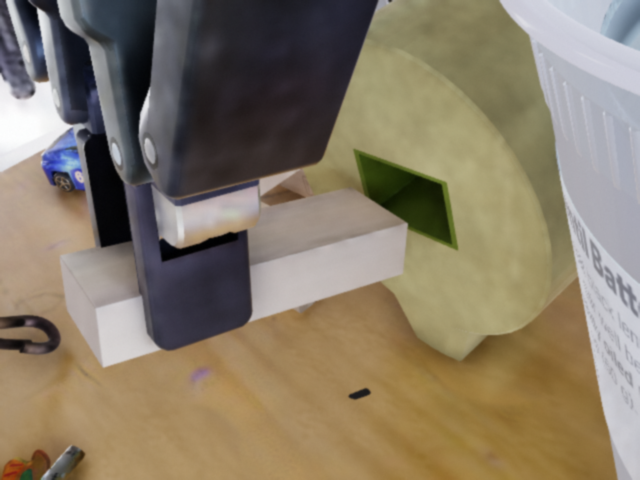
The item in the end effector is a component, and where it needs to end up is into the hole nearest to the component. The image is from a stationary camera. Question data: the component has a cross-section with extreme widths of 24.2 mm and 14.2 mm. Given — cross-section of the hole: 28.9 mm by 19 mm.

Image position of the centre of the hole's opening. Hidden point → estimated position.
[404, 198]
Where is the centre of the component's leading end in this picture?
[376, 229]
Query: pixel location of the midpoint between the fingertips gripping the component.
[177, 301]
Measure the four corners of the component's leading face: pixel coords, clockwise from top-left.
[351, 186], [408, 222], [403, 274], [348, 234]
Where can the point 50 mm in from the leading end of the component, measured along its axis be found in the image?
[195, 278]
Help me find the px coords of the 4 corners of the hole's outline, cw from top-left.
[358, 153], [441, 184], [452, 245], [372, 210]
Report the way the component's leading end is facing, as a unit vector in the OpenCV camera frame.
[0.84, -0.23, 0.49]
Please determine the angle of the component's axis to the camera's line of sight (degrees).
57°
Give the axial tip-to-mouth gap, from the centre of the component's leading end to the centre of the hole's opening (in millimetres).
11.0 mm
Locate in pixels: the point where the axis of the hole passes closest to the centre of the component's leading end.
[375, 221]
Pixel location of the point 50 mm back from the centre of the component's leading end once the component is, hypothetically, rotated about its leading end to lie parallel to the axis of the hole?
[225, 348]
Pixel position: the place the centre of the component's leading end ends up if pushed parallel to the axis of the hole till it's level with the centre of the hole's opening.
[405, 206]
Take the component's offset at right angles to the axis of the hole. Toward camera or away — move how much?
1.8 mm toward the camera.
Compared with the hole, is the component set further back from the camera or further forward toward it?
Further back
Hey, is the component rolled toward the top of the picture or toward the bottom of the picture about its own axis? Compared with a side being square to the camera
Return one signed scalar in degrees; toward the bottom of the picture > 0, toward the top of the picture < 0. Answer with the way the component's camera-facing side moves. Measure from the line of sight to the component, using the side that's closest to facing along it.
33
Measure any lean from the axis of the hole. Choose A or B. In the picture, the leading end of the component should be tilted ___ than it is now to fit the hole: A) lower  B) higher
B
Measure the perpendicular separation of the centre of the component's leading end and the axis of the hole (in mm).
2.6 mm
